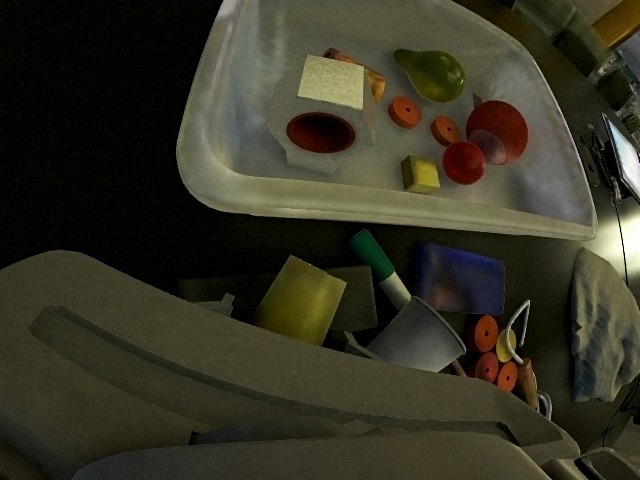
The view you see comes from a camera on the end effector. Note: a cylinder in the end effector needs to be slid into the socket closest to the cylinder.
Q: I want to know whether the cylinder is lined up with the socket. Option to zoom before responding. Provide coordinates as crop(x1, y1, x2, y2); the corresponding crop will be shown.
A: crop(130, 0, 470, 340)
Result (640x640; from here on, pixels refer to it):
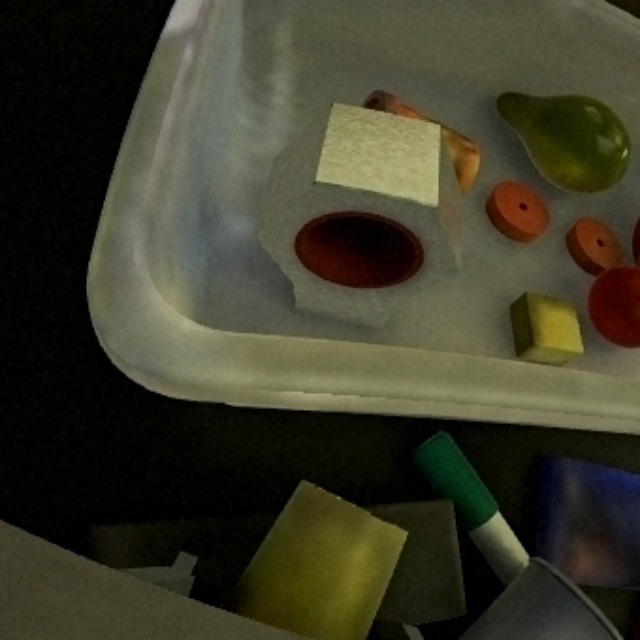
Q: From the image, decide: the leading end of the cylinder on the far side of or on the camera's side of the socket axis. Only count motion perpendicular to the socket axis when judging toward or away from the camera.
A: camera's side
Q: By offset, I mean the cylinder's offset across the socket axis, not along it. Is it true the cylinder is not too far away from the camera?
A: Yes
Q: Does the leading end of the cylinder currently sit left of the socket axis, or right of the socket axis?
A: right
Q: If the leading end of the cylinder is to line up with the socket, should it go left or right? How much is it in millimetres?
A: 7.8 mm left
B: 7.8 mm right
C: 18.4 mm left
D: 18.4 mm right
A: A
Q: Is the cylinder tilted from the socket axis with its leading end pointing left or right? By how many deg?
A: 20° right
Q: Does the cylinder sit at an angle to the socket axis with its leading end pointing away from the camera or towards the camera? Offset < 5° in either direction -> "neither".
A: towards
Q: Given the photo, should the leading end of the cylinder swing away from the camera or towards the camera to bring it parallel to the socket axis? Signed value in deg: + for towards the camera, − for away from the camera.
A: -11
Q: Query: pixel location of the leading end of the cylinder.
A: (355, 506)
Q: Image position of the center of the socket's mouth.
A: (358, 253)
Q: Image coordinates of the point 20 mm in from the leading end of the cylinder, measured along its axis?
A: (322, 571)
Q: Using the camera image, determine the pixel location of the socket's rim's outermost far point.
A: (356, 284)
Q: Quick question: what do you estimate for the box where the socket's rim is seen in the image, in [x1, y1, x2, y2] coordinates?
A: [301, 216, 415, 284]
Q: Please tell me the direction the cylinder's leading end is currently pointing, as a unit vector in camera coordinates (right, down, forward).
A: [0.45, -0.89, 0.08]
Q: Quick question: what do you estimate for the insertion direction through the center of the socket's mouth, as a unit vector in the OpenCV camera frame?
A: [0.11, -0.96, 0.27]
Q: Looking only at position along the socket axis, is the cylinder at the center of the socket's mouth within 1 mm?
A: no
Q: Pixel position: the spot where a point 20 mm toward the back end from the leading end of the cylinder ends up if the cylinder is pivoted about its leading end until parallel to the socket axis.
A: (347, 579)
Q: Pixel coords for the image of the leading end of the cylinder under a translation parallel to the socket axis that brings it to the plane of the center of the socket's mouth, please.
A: (383, 244)
